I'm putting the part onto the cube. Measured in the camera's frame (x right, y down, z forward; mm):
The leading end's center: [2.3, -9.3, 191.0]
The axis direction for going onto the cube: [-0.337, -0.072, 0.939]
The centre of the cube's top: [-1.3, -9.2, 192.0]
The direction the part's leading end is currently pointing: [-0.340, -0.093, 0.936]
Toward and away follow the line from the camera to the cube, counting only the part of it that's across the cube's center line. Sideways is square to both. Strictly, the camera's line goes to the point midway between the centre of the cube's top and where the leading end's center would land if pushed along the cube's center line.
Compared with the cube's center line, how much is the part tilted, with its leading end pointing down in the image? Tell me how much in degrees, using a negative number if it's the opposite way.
-1

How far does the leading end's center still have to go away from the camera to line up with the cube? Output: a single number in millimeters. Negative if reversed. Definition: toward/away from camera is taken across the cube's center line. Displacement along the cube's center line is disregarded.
-3

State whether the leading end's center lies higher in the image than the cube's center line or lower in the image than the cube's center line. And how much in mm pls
0 mm

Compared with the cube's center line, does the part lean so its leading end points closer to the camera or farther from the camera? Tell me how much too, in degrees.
0°
